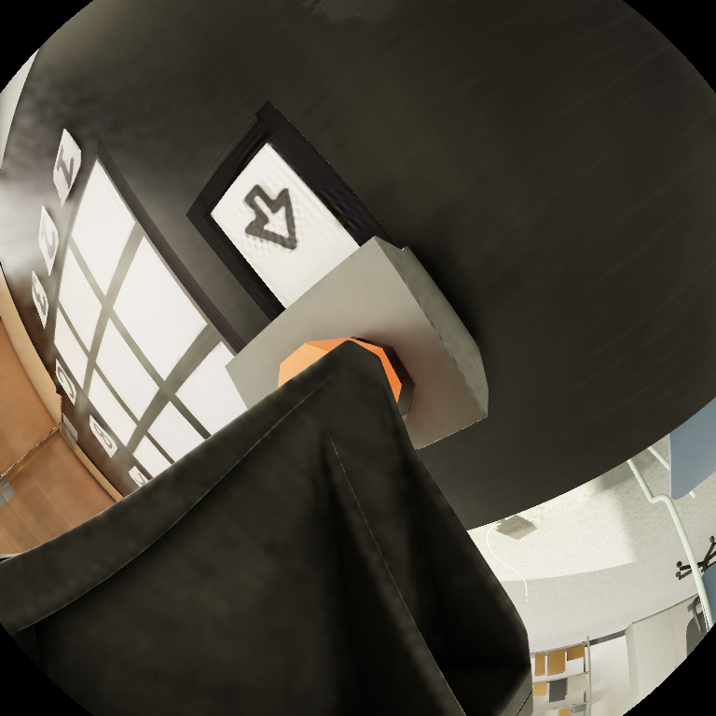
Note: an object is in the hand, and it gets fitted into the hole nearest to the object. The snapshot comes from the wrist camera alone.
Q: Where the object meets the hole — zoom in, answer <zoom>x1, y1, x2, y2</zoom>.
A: <zoom>250, 340, 450, 540</zoom>
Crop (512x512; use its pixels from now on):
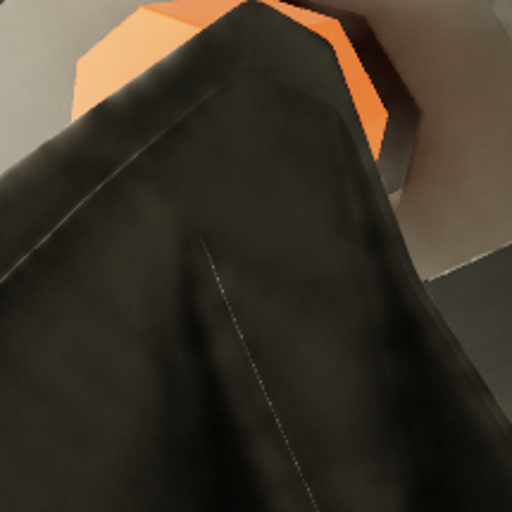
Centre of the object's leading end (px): (272, 121)
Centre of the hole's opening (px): (289, 124)
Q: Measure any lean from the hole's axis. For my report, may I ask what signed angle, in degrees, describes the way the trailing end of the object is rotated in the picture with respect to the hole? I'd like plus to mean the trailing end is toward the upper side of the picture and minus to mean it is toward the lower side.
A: +3°
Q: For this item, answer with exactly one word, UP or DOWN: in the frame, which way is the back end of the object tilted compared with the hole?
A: UP
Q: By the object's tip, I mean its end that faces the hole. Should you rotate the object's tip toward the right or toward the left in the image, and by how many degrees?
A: Toward the left, 10°
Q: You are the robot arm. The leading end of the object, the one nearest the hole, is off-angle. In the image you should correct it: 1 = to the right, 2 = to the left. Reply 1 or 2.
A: 2
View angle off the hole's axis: 28°
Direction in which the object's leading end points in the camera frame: [0.55, -0.12, 0.83]
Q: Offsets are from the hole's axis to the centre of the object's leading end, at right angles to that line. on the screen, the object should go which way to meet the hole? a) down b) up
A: a
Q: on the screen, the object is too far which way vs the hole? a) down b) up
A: b
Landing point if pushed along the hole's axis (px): (284, 113)
